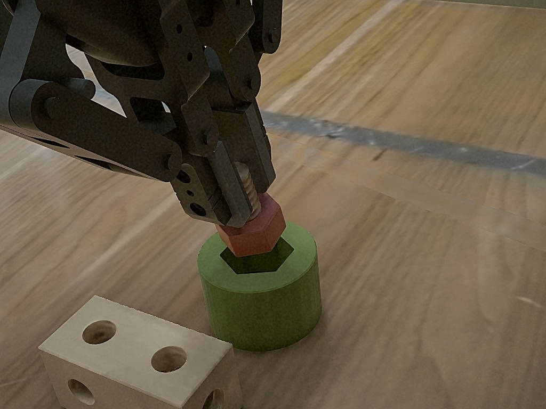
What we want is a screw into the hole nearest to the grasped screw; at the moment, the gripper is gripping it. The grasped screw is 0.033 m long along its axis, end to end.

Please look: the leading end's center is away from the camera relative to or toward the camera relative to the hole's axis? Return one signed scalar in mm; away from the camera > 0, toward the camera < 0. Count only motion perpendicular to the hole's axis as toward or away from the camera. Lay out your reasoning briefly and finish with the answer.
Leading end at [253, 233], hole at [256, 252]
Gap along the axis ≈ 6.2 mm
Pushed straight in, it lands at [255, 246]
Its miss has a component of 6.3 px away from the camera
Scale that way ≈ 1.57 px/mm
Offset = 6.3 / 1.57 = 4.0 mm
So: +4.0
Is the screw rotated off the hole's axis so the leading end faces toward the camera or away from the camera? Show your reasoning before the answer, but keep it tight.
If it were straight, the screw would be seen about 54° from end-on
It's seen about 45° from end-on
Its back end leans 54 - 45 = 9° toward the camera, so its leading end points away from the camera
So: away
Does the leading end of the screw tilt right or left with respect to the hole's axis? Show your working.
Leading end at [253, 233]
10 mm back along its center line: [247, 215]
If it were straight, that would be at [250, 211]
The difference has a component of 3.8 px left
At about 2.68 px/mm, that's 3.8 / 2.68 = 1.4 mm
Its back end leans asin(1.4 / 10) = 8° that way, so its leading end points right
So: right
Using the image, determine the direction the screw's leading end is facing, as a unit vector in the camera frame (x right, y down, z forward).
[0.22, 0.69, 0.69]
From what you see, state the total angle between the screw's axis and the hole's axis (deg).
13
